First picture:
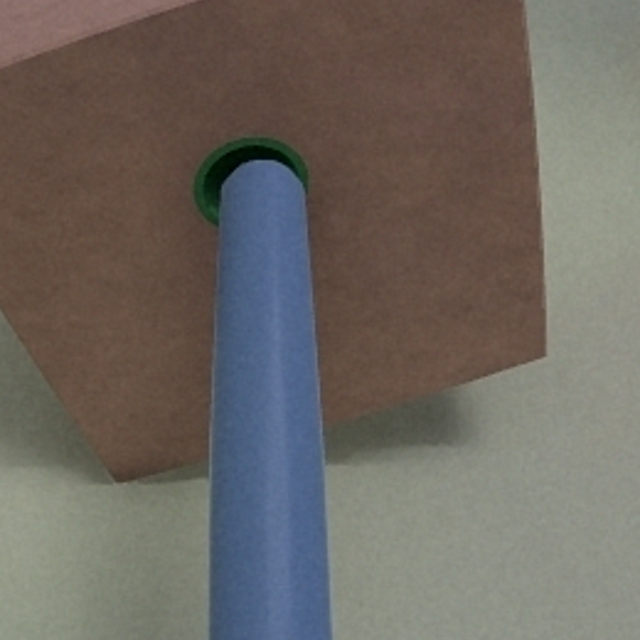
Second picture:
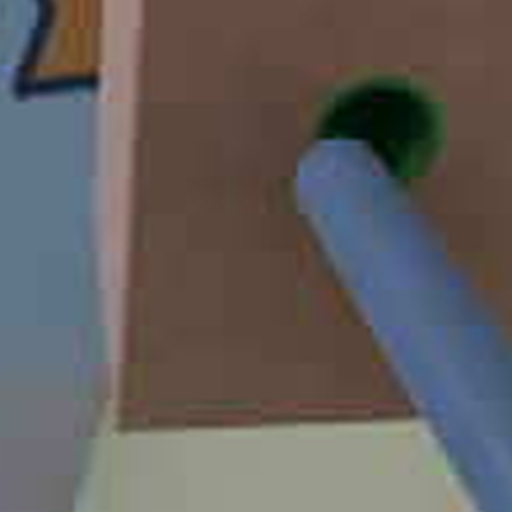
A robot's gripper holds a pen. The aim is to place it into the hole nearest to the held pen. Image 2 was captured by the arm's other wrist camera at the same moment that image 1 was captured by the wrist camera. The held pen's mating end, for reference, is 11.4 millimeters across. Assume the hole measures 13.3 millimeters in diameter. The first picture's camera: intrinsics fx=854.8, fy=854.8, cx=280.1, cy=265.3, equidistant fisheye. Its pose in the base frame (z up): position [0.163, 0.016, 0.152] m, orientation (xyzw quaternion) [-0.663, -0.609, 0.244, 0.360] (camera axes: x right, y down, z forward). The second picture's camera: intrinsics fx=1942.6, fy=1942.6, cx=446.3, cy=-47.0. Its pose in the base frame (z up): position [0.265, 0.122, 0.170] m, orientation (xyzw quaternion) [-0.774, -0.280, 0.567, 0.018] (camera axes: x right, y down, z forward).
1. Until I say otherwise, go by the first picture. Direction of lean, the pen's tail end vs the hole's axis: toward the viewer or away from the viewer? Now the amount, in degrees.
Away, 18°
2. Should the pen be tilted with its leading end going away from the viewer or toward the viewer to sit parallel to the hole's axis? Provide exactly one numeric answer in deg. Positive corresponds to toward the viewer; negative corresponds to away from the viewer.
-18
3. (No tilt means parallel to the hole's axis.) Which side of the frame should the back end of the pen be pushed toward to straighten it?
Right
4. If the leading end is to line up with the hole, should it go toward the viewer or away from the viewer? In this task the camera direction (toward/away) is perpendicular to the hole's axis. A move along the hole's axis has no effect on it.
Away
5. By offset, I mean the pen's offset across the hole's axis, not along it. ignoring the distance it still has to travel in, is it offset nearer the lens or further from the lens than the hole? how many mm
nearer the lens, 8.0 mm
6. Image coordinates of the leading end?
[262, 179]
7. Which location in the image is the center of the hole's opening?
[251, 187]
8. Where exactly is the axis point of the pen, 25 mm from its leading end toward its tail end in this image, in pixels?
[265, 368]
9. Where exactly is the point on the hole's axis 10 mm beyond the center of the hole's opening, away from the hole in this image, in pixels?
[262, 231]
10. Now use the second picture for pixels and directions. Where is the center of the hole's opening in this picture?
[377, 136]
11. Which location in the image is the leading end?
[327, 163]
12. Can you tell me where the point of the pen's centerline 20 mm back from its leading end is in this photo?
[405, 284]
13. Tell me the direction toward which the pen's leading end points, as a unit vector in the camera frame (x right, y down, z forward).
[-0.45, -0.56, 0.69]
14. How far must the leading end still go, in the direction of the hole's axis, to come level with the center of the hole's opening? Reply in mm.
10.3 mm
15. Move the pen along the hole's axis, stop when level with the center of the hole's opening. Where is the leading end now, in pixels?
[313, 120]
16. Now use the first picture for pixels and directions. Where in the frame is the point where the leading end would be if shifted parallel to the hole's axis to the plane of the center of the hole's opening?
[250, 136]
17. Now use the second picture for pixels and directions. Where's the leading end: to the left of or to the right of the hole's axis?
Left
